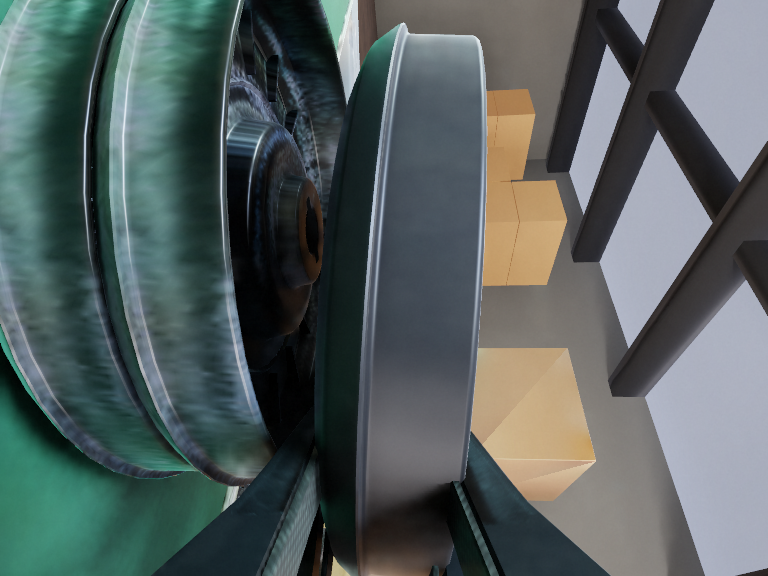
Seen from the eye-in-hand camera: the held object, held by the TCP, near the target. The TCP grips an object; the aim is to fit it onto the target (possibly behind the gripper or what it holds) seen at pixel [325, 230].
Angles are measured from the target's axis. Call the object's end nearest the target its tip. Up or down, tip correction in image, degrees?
Down 5°
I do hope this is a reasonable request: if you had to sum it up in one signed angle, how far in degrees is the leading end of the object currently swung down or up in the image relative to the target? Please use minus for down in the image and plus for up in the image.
+5°
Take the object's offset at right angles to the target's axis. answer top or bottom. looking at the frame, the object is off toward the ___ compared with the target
bottom
